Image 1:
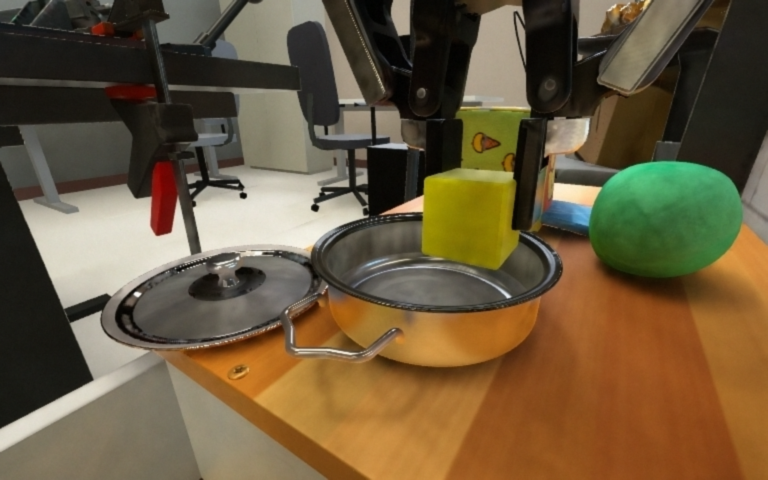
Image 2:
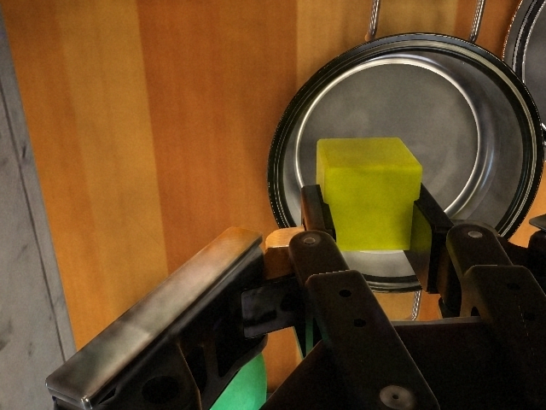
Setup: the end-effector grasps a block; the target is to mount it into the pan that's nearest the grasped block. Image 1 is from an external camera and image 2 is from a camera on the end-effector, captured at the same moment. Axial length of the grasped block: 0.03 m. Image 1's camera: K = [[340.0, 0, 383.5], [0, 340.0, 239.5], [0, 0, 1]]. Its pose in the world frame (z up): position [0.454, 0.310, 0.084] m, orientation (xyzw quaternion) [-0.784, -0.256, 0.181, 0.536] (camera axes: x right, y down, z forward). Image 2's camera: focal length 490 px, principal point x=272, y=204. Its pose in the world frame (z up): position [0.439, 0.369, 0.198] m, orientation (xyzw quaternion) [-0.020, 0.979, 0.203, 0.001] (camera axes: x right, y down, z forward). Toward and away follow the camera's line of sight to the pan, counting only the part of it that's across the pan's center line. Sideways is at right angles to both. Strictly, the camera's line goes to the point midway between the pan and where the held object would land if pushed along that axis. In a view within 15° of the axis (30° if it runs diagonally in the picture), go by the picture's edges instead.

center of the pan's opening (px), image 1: x=431, y=245
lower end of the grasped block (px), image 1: x=470, y=250
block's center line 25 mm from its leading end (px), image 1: x=476, y=187
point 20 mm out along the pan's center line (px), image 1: x=433, y=199
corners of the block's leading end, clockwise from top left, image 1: x=420, y=254, x=450, y=234, x=518, y=246, x=497, y=272
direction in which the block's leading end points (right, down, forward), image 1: [0.01, 0.94, 0.33]
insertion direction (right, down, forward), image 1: [0.01, 0.93, 0.36]
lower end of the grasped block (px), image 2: x=356, y=175
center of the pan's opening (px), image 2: x=404, y=177
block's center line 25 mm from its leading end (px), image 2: x=368, y=205
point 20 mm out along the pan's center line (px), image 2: x=418, y=198
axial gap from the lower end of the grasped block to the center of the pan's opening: 2 mm
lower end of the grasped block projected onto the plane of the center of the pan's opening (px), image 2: x=355, y=173
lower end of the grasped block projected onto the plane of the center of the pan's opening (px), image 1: x=470, y=255
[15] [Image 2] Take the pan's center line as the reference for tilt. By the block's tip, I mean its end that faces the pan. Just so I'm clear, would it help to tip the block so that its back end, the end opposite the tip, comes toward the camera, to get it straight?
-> Yes
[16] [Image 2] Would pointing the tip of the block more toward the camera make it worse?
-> Yes
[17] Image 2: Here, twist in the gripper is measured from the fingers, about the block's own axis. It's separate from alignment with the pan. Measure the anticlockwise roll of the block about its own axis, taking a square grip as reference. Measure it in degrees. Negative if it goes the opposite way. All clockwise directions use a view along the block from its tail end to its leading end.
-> -1.2
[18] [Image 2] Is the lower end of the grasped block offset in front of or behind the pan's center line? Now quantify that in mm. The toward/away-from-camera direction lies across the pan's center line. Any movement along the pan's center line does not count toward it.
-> in front, 11 mm
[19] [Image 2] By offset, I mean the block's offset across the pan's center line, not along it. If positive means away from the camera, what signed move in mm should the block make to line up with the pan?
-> +11 mm
